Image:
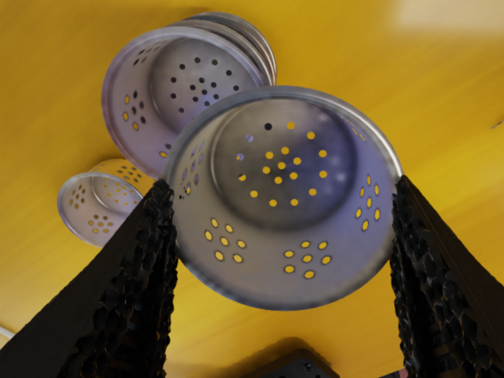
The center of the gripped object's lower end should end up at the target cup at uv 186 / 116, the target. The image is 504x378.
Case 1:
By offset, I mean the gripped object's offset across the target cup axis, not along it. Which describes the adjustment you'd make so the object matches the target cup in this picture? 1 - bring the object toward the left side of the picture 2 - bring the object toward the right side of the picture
1
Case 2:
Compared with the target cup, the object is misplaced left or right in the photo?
Right
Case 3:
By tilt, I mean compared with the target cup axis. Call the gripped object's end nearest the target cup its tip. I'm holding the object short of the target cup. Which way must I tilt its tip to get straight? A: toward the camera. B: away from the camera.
A
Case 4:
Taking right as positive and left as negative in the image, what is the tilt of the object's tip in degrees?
3°
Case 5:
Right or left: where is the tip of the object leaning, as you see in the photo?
right
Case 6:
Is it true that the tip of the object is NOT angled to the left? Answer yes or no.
yes
